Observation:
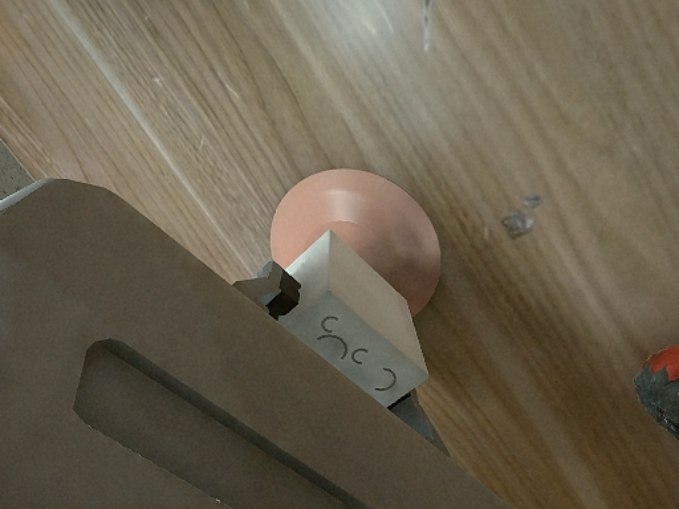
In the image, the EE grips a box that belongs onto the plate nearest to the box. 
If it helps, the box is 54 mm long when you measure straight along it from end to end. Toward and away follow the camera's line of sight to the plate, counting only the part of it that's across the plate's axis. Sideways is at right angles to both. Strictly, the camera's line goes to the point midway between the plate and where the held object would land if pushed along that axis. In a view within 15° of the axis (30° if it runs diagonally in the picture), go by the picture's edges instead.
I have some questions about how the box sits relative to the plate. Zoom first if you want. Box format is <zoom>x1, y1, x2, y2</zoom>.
<zoom>190, 160, 430, 400</zoom>
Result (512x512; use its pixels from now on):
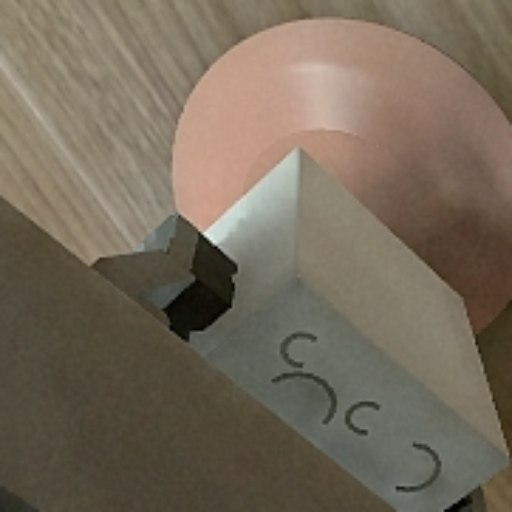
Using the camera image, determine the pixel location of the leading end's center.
(298,297)
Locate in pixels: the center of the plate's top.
(332,221)
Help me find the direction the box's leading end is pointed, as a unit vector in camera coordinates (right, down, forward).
[-0.02, -0.43, 0.90]
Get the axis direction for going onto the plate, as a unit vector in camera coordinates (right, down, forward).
[0.31, -0.41, 0.86]
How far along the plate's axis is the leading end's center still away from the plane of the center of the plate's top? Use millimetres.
32.8 mm
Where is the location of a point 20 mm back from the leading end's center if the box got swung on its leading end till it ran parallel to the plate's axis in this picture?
(265,346)
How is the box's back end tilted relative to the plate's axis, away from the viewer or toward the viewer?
toward
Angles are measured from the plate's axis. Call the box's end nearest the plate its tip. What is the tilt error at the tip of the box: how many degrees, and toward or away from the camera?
10° away from the camera
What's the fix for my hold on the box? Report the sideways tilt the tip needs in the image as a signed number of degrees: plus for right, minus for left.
17°
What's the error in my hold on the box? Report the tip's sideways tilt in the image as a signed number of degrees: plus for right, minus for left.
-17°
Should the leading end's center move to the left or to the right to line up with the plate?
left
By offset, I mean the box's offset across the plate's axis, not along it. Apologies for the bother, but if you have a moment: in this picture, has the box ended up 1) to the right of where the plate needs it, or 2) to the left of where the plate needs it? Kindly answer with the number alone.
1
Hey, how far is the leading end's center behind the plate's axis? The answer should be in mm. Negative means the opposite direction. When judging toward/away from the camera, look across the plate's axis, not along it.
1.2
